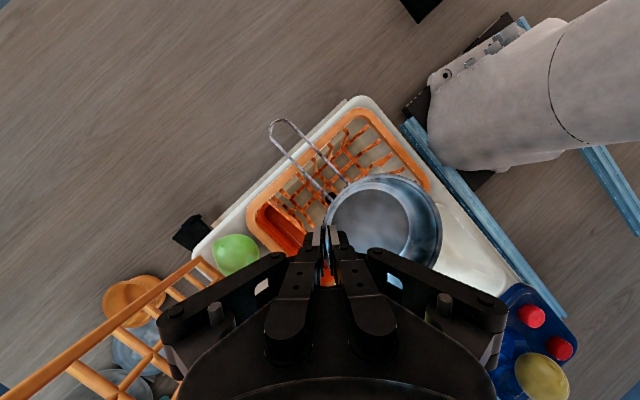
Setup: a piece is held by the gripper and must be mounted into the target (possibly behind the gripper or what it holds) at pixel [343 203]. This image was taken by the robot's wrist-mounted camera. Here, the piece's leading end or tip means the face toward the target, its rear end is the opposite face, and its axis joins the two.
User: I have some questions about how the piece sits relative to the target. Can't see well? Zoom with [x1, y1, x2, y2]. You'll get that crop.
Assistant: [180, 10, 550, 380]
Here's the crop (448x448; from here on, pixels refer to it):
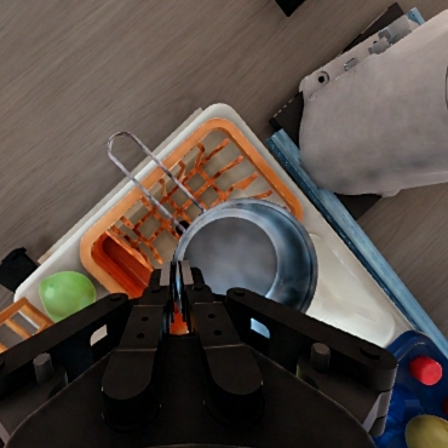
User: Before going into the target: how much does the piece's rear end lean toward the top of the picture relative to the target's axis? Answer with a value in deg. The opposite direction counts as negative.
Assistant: 2
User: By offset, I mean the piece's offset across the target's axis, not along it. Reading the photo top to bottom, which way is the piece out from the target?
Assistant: Toward the bottom
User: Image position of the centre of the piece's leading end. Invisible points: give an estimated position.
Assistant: [230, 265]
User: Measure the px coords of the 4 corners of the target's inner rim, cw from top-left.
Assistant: [83, 251], [220, 119], [303, 218], [176, 341]
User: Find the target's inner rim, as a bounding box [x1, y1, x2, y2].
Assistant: [83, 119, 303, 341]
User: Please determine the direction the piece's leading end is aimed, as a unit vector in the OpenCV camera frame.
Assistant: [-0.10, -0.05, 0.99]
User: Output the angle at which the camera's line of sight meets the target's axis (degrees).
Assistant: 14°
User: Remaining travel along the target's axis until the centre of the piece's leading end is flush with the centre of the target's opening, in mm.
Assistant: Hard to tell from nearly end-on: roughly 0 to 20 mm. A side view would help.
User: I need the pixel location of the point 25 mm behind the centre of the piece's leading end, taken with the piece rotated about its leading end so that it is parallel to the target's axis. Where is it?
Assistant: [243, 274]
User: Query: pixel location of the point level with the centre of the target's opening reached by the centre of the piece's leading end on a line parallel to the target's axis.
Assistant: [226, 263]
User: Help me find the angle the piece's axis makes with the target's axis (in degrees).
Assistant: 3°
